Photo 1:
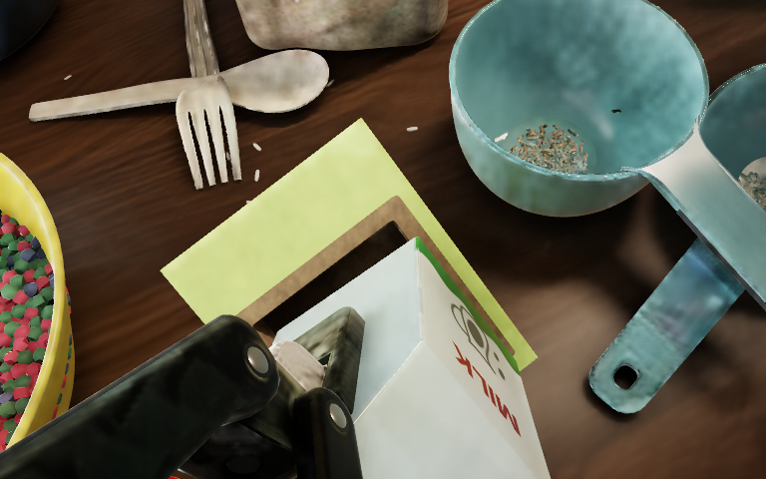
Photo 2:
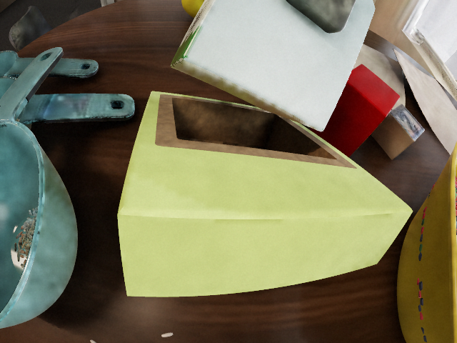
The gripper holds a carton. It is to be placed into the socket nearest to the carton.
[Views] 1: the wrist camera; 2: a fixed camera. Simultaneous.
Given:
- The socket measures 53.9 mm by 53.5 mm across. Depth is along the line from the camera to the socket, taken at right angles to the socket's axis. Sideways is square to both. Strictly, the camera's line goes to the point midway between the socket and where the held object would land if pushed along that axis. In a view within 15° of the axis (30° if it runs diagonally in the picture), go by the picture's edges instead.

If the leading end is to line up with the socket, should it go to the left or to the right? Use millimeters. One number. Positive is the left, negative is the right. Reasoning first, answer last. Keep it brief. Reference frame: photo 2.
Leading end at x=235, y=92, socket at x=243, y=121
Gap along the axis ≈ 10.2 mm
Pushed straight in, it lands at x=229, y=117
Its miss has a component of 14.8 px to the left
Scale that way ≈ 2.6 px/mm
Offset = 14.8 / 2.6 = 5.7 mm
Answer: -5.7

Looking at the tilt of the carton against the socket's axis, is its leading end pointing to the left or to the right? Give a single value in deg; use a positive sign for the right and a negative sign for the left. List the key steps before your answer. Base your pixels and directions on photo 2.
Leading end at x=235, y=92
30 mm back along its center line: x=267, y=25
If it were straight, that would be at x=254, y=16
The difference has a component of 15.6 px to the right
At about 2.69 px/mm, that's 15.6 / 2.69 = 5.8 mm
Its back end leans asin(5.8 / 30) = 11° that way, so its leading end points to the left
Answer: -11

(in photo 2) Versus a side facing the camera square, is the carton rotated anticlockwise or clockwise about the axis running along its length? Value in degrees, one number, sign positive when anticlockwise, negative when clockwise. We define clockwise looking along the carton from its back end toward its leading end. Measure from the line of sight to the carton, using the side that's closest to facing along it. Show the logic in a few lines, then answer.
Across its leading end, its midline runs from x=173, y=64 to x=286, y=118
Square to the camera, that would run from x=174, y=66 to x=294, y=121
So it's rolled about 19° anticlockwise
Answer: +19

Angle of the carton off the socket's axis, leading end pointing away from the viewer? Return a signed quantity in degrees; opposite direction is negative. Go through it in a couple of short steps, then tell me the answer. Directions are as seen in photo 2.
If it were straight, the carton would be seen about 83° from end-on
It's seen about 94° from end-on
Its back end leans 94 - 83 = 11° away from the viewer, so its leading end points toward the viewer
Answer: -11

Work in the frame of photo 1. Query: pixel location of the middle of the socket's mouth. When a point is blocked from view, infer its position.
x=375, y=340

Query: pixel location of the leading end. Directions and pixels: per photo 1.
x=397, y=346

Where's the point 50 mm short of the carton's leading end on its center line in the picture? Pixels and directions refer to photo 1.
x=397, y=467

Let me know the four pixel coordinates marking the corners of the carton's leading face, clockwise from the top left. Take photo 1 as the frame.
x=276, y=330, x=417, y=233, x=518, y=361, x=380, y=443

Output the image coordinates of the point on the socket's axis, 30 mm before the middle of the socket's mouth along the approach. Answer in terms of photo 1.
x=385, y=372

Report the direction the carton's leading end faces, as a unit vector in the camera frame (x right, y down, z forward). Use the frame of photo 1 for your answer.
[0.02, -0.37, 0.93]

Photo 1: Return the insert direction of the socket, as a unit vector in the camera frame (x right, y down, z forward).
[-0.10, -0.12, 0.99]

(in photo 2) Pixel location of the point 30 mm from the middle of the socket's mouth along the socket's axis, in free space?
x=263, y=45

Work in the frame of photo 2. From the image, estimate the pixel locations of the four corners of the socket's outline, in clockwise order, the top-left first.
x=171, y=97, x=275, y=114, x=338, y=159, x=176, y=139

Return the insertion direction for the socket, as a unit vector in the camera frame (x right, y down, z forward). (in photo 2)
[-0.22, 0.87, 0.44]

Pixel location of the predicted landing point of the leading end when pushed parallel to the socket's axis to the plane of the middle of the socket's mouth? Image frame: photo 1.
x=393, y=336

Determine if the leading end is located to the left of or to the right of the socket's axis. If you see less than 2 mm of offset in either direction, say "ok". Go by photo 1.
right
